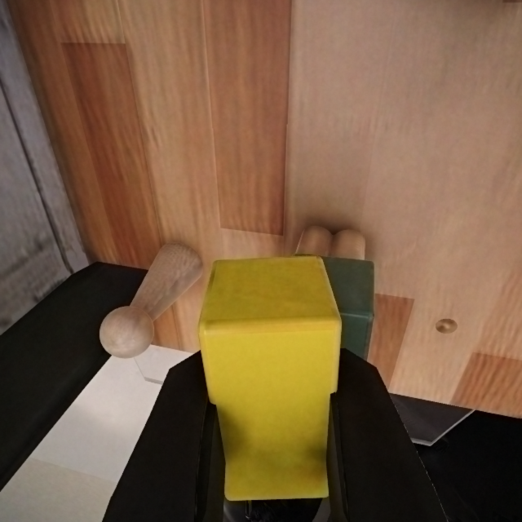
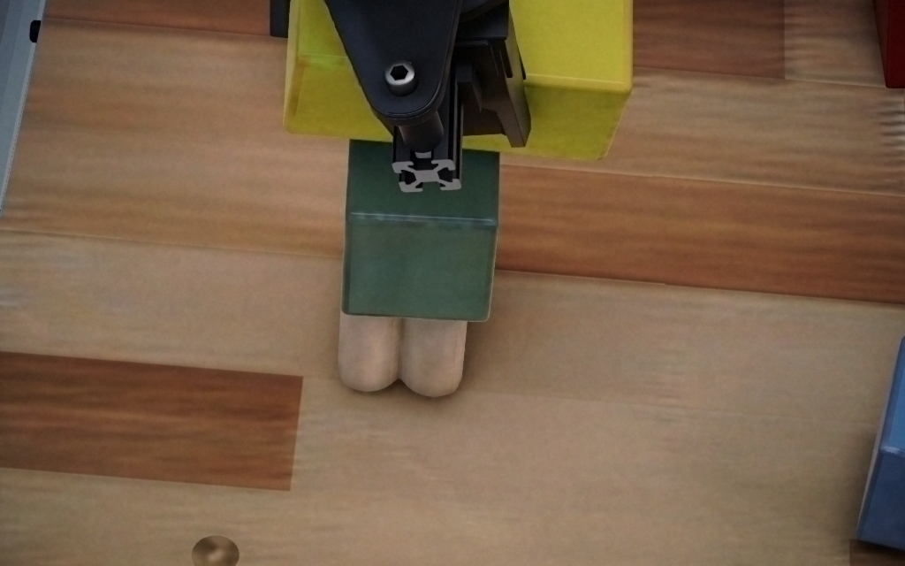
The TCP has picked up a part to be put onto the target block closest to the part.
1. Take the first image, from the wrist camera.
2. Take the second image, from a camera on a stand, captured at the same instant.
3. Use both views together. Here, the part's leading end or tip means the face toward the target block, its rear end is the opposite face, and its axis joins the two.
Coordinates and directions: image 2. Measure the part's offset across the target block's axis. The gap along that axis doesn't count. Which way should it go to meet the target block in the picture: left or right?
Left
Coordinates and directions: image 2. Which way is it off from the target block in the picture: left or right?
Right
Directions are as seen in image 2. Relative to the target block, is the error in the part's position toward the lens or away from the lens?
Away from the lens
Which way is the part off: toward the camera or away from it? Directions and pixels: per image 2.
Away from the camera, 14.3 mm.
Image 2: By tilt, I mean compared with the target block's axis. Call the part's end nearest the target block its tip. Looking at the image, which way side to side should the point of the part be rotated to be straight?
Right
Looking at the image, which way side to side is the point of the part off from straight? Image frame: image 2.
Left
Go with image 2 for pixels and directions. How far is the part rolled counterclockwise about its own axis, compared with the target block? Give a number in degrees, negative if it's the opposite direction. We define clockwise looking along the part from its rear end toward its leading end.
+1
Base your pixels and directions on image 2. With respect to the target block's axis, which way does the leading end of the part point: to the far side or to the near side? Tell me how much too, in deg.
Far side, 15°
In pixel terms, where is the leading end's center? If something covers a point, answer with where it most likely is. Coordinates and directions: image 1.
(270, 344)
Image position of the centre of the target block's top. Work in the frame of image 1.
(320, 343)
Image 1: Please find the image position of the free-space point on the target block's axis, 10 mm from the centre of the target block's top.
(316, 368)
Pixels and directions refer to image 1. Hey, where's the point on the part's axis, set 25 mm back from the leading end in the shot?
(273, 414)
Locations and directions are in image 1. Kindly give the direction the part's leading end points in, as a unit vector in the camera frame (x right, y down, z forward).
[0.00, -0.48, 0.88]
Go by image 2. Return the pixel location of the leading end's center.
(446, 82)
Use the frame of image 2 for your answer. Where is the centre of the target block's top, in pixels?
(424, 162)
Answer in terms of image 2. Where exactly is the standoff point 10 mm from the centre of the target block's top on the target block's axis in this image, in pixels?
(426, 125)
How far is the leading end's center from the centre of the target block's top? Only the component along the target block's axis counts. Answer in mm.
6.8 mm
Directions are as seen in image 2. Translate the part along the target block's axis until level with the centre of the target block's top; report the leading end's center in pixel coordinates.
(444, 107)
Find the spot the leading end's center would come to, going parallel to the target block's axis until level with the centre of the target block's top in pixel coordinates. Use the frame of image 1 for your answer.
(275, 328)
